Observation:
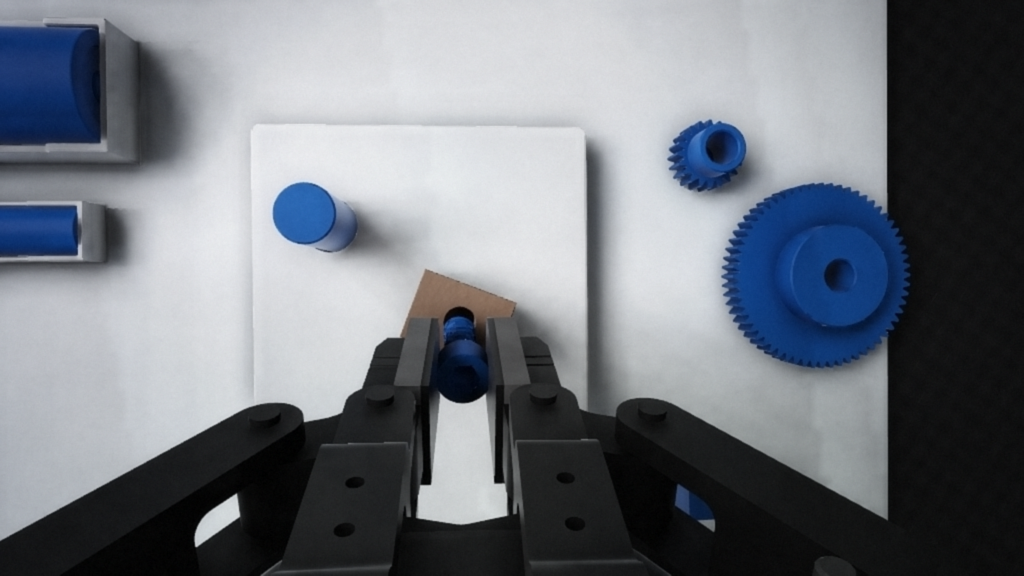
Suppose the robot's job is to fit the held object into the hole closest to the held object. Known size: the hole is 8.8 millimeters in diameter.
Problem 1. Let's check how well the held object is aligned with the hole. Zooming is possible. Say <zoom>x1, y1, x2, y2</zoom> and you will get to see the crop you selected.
<zoom>400, 290, 500, 390</zoom>
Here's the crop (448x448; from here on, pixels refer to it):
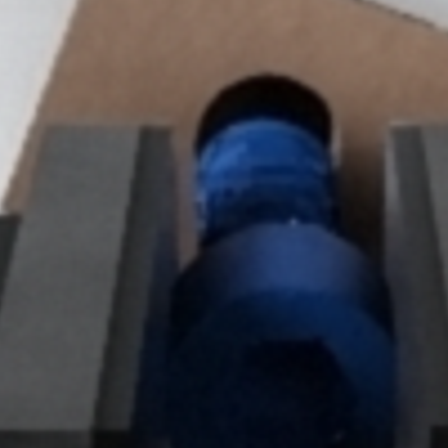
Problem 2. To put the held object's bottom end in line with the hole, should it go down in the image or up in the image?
Up
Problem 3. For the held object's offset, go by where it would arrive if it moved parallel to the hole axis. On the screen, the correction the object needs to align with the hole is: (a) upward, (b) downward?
(a) upward
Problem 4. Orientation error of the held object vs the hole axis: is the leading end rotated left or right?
Left
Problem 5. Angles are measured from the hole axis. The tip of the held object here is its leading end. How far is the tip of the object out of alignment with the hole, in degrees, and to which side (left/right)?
2 degrees, left
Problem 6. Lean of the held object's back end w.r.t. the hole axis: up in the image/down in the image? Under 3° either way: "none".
Down
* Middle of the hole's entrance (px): (267, 146)
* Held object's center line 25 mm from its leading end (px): (282, 372)
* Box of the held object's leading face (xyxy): [194, 114, 335, 242]
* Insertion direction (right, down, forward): [-0.09, -0.01, 1.00]
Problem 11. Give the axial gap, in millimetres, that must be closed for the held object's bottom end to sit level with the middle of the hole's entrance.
Unclear from nearly end-on: probably 0 to 7 mm. A look from the side would settle it.
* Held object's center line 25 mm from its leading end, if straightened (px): (268, 215)
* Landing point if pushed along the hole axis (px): (264, 174)
